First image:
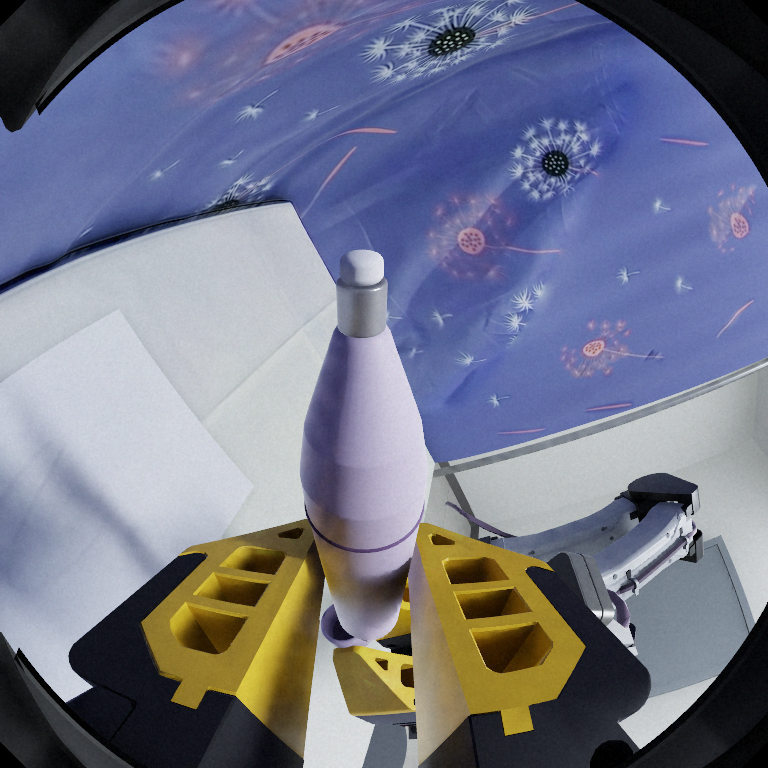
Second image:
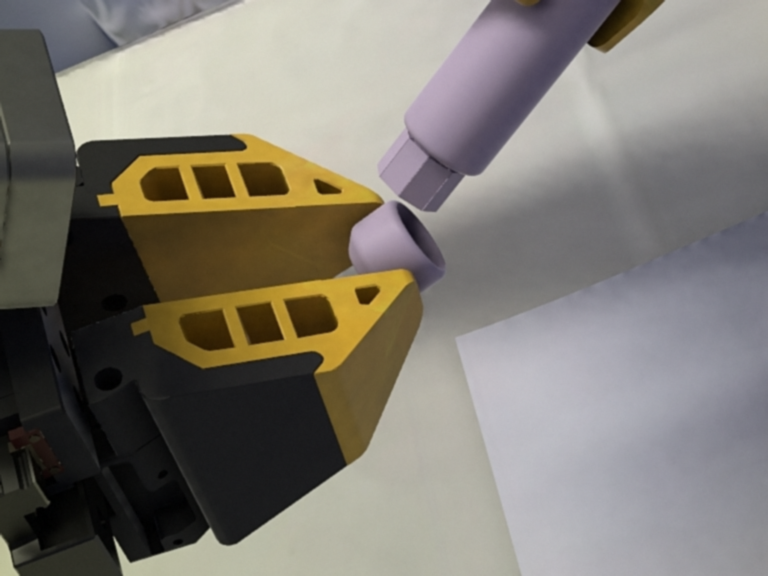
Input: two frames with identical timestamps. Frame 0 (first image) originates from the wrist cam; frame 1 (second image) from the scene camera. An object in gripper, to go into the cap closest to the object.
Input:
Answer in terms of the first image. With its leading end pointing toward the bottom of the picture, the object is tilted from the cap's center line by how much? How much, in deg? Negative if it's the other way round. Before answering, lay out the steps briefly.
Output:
Leading end at (368, 622)
50 mm back along its center line: (366, 578)
If it were straight, that would be at (320, 560)
The difference has a component of 18.0 px toward the bottom of the picture
At about 3.0 px/mm, that's 18.0 / 3.0 = 6.0 mm
Its tail end leans asin(6.0 / 50) = 7° that way, so its leading end points toward the top of the picture
Answer: -7
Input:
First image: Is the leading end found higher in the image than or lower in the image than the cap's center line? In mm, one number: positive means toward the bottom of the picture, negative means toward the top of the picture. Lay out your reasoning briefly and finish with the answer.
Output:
Leading end at (368, 622), cap at (343, 620)
Gap along the axis ≈ 5.1 mm
Pushed straight in, it lands at (371, 626)
Its miss has a component of 7.4 px toward the bottom of the picture
Scale that way ≈ 2.15 px/mm
Offset = 7.4 / 2.15 = 3.4 mm
Answer: 3.4
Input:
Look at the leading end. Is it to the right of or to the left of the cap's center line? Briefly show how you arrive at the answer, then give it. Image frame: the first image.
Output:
Leading end at (368, 622), cap at (343, 620)
Gap along the axis ≈ 5.1 mm
Pushed straight in, it lands at (371, 626)
Its miss has a component of 28.9 px right
Scale that way ≈ 2.37 px/mm
Offset = 28.9 / 2.37 = 12.2 mm
Answer: Right
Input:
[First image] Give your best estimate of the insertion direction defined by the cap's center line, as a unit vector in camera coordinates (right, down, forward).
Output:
[0.24, 0.83, 0.50]
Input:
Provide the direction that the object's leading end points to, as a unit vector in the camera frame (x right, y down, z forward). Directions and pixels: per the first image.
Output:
[-0.03, 0.79, 0.61]
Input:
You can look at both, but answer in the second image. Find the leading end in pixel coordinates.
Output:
(406, 188)
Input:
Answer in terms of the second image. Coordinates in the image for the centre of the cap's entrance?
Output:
(420, 236)
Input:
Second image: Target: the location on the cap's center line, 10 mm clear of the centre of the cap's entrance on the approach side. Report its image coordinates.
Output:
(456, 211)
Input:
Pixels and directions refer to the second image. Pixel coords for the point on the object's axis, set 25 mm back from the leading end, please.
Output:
(474, 102)
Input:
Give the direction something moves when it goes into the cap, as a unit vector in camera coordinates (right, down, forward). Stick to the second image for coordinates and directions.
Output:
[-0.79, 0.56, 0.25]
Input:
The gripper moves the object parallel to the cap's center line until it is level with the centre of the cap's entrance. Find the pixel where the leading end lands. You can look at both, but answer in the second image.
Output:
(388, 201)
